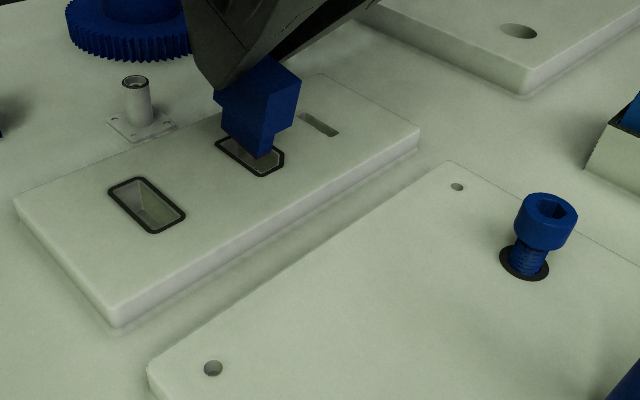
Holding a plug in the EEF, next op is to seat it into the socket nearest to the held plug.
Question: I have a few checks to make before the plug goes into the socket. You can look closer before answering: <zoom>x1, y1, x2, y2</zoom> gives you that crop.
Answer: <zoom>180, 20, 350, 190</zoom>
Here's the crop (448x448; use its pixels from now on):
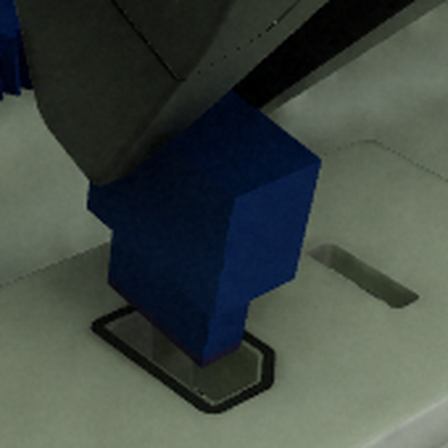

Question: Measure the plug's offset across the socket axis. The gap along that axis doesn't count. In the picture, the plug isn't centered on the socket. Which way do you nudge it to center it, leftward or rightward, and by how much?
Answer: Rightward, 1 mm

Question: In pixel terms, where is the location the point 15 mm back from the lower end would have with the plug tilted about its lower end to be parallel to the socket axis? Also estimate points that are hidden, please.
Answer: (180, 197)

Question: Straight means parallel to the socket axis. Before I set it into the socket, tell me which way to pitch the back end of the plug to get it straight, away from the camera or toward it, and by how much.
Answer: Away from the camera by 8°

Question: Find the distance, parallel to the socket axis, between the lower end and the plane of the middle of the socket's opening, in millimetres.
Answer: 4 mm

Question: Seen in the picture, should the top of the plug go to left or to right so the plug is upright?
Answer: left

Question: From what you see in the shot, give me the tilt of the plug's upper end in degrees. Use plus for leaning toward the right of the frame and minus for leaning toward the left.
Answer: 6°

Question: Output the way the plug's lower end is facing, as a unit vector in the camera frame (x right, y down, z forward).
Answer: [-0.21, 0.65, 0.73]

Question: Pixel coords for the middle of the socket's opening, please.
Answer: (189, 347)

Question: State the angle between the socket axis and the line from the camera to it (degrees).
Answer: 54°

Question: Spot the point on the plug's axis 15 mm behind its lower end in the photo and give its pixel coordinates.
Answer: (195, 209)

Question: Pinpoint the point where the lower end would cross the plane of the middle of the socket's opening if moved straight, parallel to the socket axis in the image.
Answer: (179, 340)

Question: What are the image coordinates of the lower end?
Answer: (179, 312)

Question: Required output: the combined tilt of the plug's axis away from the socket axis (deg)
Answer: 10°
